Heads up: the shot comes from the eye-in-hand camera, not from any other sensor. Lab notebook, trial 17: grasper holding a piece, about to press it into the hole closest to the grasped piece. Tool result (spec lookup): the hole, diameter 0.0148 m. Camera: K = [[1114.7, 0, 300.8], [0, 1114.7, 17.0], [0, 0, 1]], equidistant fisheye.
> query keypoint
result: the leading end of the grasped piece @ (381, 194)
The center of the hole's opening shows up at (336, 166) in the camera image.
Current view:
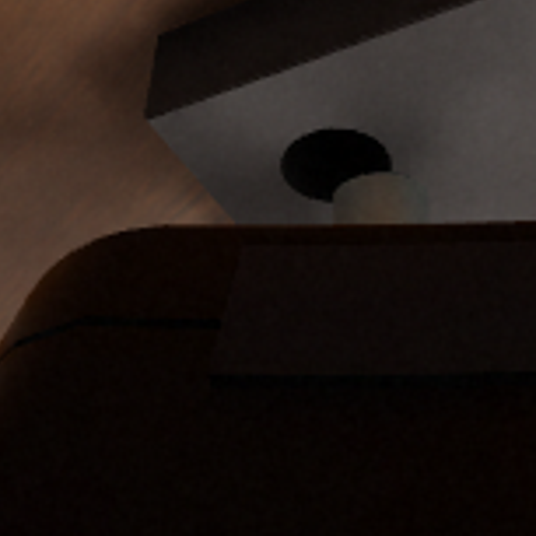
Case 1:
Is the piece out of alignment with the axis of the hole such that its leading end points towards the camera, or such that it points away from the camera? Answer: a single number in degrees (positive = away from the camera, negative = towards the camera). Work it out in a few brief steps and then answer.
Leading end at (381, 194)
10 mm back along its center line: (382, 263)
If it were straight, that would be at (383, 255)
The difference has a component of 9.2 px away from the camera
At about 4.83 px/mm, that's 9.2 / 4.83 = 1.9 mm
Its back end leans asin(1.9 / 10) = 11° that way, so its leading end points towards the camera
Final answer: -11
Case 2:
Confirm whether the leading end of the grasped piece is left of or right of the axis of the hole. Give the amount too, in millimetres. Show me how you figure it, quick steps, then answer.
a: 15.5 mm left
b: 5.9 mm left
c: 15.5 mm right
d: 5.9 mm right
Leading end at (381, 194), hole at (336, 166)
Gap along the axis ≈ 5.0 mm
Pushed straight in, it lands at (380, 165)
Its miss has a component of 44.2 px right
Scale that way ≈ 7.52 px/mm
Offset = 44.2 / 7.52 = 5.9 mm
Final answer: d
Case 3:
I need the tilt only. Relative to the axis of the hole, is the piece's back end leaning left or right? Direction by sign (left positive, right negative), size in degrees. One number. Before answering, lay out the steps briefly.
Leading end at (381, 194)
10 mm back along its center line: (382, 263)
If it were straight, that would be at (383, 255)
The difference has a component of 0.4 px left
At about 8.03 px/mm, that's 0.4 / 8.03 = 0.0 mm
Its back end leans asin(0.0 / 10) = 0° that way
Final answer: 0
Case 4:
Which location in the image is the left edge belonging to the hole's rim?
(280, 167)
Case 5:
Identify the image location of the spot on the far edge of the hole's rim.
(337, 202)
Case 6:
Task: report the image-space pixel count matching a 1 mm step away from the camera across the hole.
5.0
